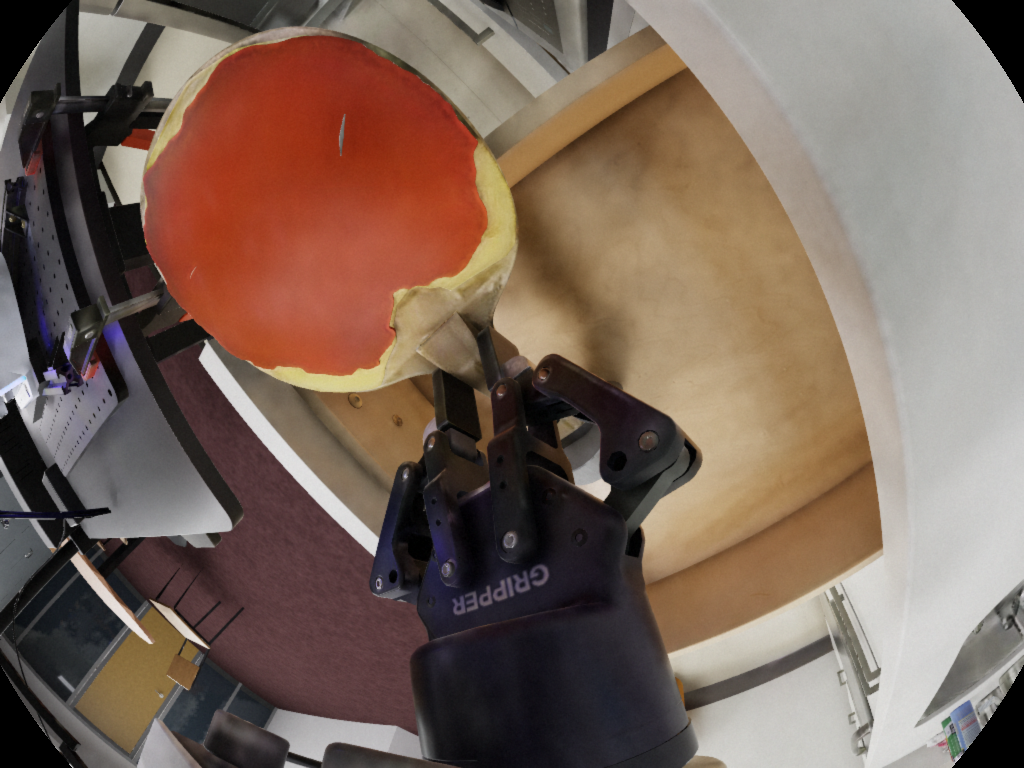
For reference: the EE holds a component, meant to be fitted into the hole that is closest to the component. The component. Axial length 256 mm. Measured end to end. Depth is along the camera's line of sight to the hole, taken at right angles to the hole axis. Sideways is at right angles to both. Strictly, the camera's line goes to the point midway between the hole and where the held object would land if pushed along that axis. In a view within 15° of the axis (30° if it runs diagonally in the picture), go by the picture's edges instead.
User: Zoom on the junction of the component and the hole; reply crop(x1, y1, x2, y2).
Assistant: crop(390, 280, 640, 530)
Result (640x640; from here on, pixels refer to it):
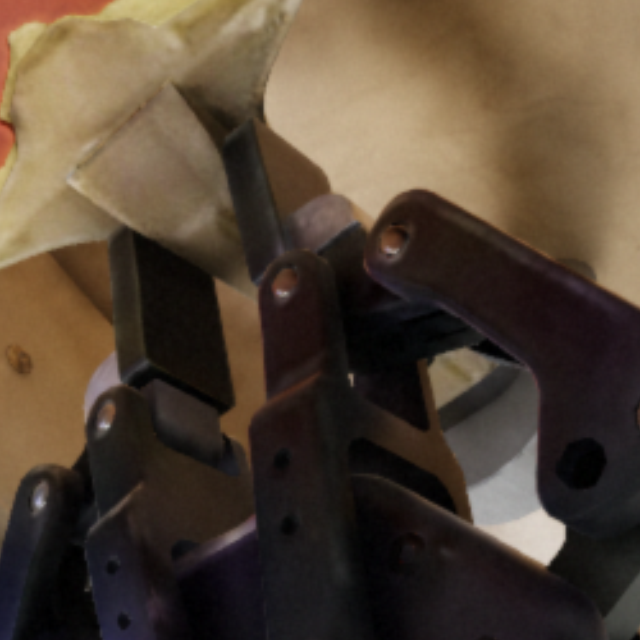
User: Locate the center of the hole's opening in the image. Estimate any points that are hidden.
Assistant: (453,370)
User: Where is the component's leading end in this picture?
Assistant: (450,357)
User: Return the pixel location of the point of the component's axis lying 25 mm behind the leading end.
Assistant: (386,309)
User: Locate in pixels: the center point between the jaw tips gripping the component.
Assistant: (213,201)
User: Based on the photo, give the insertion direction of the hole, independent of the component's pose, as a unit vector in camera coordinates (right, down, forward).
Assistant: [0.65, 0.46, 0.60]
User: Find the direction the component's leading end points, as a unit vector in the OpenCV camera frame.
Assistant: [0.65, 0.48, 0.60]
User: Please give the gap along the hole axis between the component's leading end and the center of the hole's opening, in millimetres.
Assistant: 5 mm
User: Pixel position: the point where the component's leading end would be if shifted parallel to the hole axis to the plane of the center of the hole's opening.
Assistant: (462,366)
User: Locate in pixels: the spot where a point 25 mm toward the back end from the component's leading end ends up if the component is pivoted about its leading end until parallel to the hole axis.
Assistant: (386,311)
